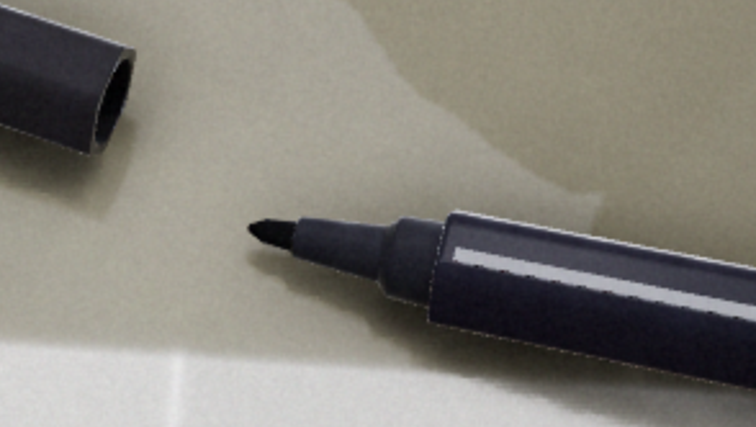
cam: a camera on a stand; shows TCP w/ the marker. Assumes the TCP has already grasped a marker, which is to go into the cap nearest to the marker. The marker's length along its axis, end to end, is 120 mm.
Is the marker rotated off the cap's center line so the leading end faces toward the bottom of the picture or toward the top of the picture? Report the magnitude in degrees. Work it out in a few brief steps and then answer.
Leading end at [247, 227]
30 mm back along its center line: [582, 293]
If it were straight, that would be at [570, 337]
The difference has a component of 45.5 px toward the top of the picture
At about 11.53 px/mm, that's 45.5 / 11.53 = 3.9 mm
Its rear end leans asin(3.9 / 30) = 7° that way, so its leading end points toward the bottom of the picture
Final answer: 7° down
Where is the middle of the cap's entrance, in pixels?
[113, 101]
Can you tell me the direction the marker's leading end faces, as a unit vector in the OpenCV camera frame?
[-0.96, -0.19, 0.22]
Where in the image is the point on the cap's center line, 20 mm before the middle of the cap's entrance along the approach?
[319, 170]
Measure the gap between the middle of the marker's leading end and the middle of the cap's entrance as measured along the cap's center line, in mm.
15.5
